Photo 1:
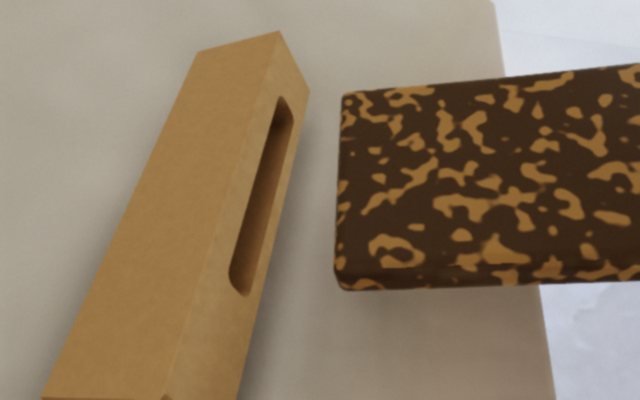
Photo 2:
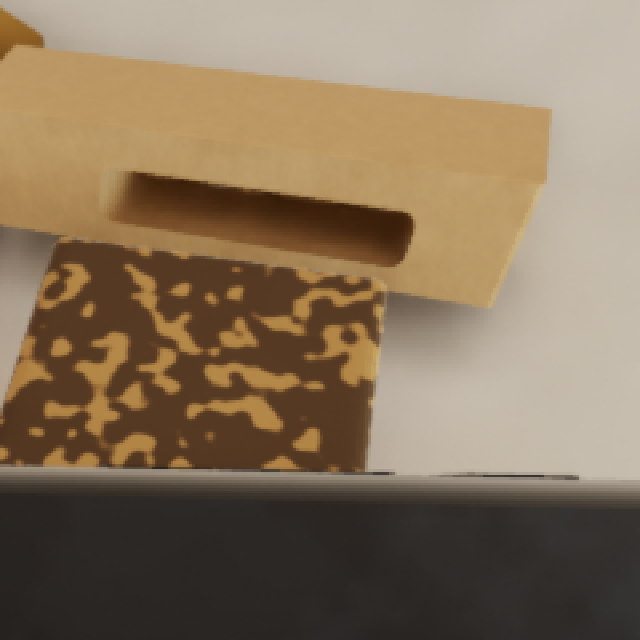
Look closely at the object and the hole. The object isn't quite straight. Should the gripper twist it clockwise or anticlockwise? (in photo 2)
anticlockwise
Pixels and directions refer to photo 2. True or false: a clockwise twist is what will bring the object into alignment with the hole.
False
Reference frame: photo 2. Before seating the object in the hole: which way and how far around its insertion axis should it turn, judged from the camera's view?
counterclockwise 3°
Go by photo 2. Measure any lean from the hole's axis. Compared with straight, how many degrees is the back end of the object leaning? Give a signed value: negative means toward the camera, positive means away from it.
+10°
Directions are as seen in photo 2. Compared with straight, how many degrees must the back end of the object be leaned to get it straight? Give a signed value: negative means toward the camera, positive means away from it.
-10°
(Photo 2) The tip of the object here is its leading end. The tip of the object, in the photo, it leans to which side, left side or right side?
left
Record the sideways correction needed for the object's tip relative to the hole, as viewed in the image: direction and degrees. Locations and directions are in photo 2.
Right, 9°
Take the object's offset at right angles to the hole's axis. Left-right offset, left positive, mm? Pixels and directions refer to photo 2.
2 mm
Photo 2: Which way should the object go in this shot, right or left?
It should go right.
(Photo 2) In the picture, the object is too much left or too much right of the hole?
Too much left
